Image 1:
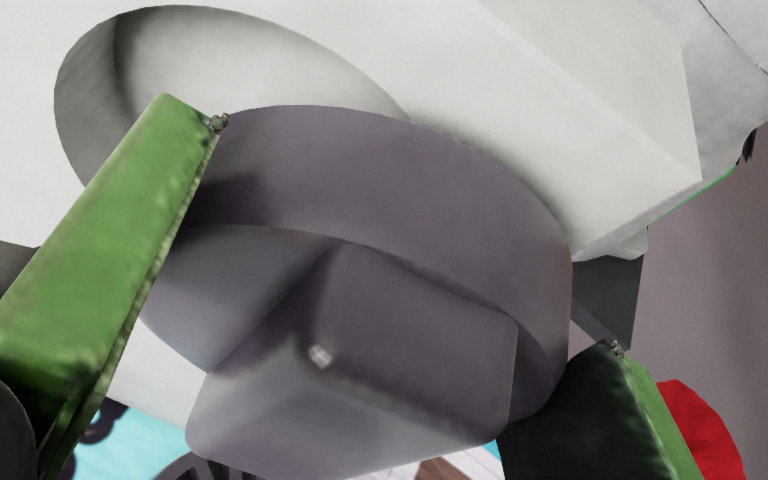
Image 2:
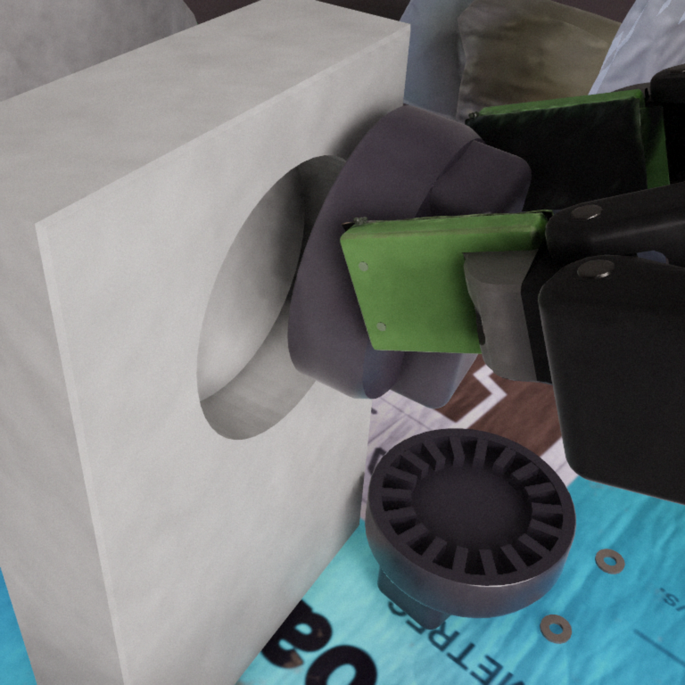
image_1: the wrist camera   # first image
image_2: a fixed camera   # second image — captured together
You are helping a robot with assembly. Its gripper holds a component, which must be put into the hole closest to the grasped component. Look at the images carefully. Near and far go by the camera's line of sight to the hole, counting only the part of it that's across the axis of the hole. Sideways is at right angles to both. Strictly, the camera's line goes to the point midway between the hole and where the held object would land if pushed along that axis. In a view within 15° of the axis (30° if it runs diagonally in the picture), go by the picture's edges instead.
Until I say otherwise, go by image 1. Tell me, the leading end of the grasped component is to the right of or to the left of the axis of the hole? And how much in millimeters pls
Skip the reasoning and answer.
19 mm right
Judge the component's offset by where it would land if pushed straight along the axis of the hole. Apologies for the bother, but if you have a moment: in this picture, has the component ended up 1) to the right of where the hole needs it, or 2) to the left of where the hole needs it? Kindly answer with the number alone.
1
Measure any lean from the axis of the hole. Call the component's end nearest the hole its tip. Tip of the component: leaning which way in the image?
Left
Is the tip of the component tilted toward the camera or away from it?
toward
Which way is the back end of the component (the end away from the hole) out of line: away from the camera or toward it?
Away from the camera
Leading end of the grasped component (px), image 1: [361, 256]
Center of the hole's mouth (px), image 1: [250, 193]
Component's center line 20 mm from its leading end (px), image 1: [325, 378]
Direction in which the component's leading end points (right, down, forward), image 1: [0.22, -0.81, 0.55]
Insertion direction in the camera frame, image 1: [0.22, -0.74, 0.63]
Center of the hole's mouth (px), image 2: [292, 302]
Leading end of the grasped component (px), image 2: [361, 244]
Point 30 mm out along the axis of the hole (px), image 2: [418, 354]
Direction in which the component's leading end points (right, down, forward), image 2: [-0.87, -0.40, 0.28]
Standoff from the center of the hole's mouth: 5 mm
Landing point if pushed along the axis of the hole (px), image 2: [339, 236]
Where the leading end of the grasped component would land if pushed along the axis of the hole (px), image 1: [369, 229]
